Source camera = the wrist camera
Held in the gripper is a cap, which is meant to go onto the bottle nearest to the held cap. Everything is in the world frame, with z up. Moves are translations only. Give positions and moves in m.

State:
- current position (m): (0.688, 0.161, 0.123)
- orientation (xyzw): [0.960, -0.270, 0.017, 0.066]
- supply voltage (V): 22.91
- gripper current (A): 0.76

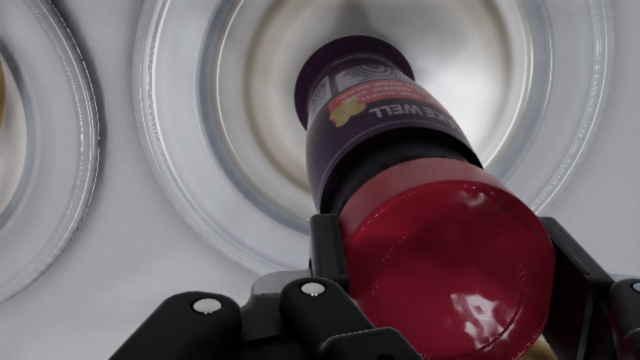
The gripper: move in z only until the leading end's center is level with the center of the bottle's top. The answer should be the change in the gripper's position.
(0.000, 0.000, -0.014)
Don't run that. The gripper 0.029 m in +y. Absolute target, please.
(0.688, 0.190, 0.123)
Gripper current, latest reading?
0.76 A
